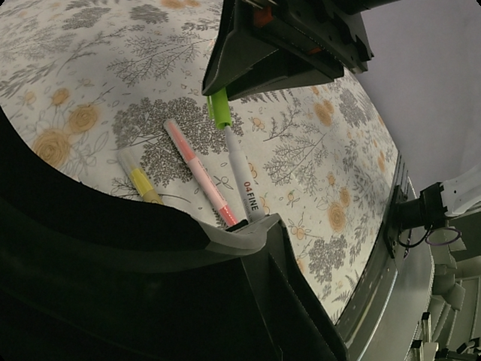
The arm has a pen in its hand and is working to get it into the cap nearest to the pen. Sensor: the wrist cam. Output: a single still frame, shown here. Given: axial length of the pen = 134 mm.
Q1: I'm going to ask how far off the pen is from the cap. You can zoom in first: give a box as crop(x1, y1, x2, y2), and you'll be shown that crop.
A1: crop(170, 90, 270, 190)
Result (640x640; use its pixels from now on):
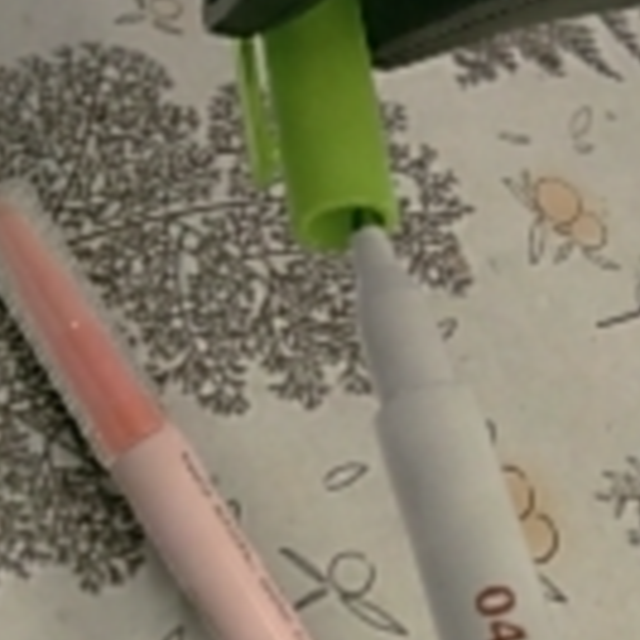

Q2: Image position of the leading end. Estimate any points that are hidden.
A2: (357, 207)

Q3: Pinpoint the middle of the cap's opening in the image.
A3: (345, 226)

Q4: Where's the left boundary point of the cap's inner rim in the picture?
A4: (306, 233)

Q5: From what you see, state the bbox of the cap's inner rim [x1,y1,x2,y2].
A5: [306, 206, 385, 246]

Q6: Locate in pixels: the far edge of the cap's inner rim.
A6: (349, 244)

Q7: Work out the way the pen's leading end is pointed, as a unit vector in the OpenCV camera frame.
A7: [-0.29, -0.91, 0.28]

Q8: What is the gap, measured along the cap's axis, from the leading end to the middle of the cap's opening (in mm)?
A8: 1

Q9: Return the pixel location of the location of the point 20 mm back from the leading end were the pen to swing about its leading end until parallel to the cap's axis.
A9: (389, 386)

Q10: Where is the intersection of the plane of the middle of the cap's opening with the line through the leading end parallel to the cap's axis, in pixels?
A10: (357, 203)

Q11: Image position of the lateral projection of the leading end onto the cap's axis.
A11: (346, 230)

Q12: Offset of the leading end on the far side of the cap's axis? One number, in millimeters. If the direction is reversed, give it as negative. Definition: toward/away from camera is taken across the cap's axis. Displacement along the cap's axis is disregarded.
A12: -4

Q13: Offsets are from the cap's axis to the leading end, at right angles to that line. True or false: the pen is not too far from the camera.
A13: True

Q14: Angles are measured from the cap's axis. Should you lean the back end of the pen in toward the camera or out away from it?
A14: away

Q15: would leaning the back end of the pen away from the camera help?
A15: yes
